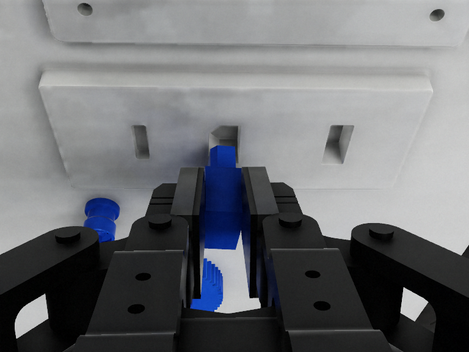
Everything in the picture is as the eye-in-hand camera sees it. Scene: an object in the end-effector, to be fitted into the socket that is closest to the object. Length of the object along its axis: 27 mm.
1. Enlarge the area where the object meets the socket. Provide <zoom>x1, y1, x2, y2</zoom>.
<zoom>140, 60, 310, 230</zoom>
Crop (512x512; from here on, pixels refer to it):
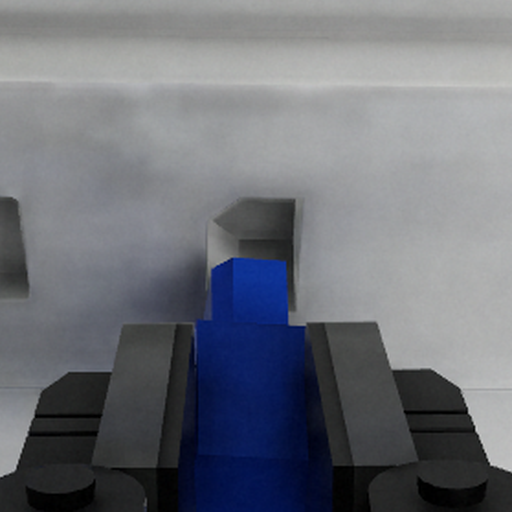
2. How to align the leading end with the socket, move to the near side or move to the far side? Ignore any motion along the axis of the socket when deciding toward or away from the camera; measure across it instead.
Near side
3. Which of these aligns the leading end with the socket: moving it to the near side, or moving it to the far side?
Near side
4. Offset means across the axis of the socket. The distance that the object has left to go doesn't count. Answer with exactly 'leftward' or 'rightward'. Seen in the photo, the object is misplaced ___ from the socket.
leftward
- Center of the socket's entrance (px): [253, 257]
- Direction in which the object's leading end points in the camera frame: [-0.03, -0.79, 0.61]
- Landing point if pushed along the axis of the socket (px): [240, 280]
